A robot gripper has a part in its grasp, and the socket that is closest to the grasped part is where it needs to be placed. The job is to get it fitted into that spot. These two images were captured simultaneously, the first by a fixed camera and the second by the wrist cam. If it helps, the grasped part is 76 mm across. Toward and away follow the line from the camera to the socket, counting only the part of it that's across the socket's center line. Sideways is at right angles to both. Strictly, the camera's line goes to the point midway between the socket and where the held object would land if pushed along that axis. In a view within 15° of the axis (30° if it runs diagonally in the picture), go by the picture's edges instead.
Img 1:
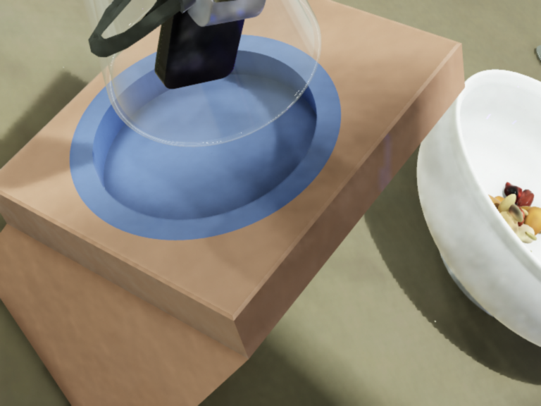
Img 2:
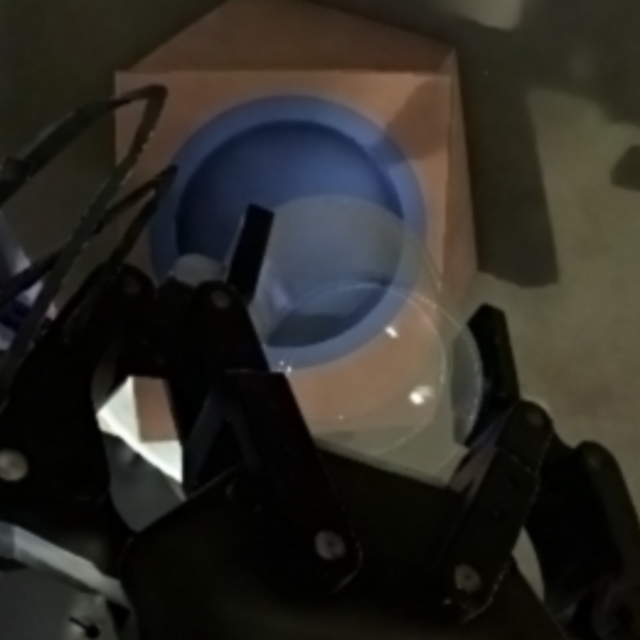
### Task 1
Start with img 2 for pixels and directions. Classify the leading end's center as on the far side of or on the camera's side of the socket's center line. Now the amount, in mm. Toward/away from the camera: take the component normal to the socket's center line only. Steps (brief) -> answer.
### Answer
Img 2: leading end at [329, 310], socket at [290, 237]
Img 1: leading end at [212, 57], socket at [203, 129]
Let g be the gap along the axis, d the offset away from img 2's camera, and s the offset to the right in img 2
s ≈ 0.8 mm
In img 2 it looks 27.0 mm out along the axis: 0.23 g + 0.97 d - 0.01 s = 27.0
In img 1 it looks 22.1 mm out along the axis: 0.72 g + 0.62 d + 0.32 s = 22.1
Solving: g = 8.0 mm, d = 25.9 mm
Final answer: Far side, 25.9 mm

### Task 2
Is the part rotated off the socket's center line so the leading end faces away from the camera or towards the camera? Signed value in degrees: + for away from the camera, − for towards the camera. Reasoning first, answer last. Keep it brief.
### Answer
If it were straight, the part would be seen about 20° from end-on
It's seen about 14° from end-on
Its rear end leans 20 - 14 = 6° towards the camera, so its leading end points away from the camera
Final answer: 6
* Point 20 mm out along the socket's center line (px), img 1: [188, 86]
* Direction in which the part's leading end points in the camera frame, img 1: [0.21, 0.54, 0.82]
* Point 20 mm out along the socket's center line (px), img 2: [297, 251]
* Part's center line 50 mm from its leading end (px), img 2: [350, 352]
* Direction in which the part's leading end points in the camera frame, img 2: [-0.20, -0.16, 0.97]
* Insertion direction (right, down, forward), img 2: [-0.25, -0.25, 0.94]
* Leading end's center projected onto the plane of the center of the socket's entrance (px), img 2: [325, 303]
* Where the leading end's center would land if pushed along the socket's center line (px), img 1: [218, 74]
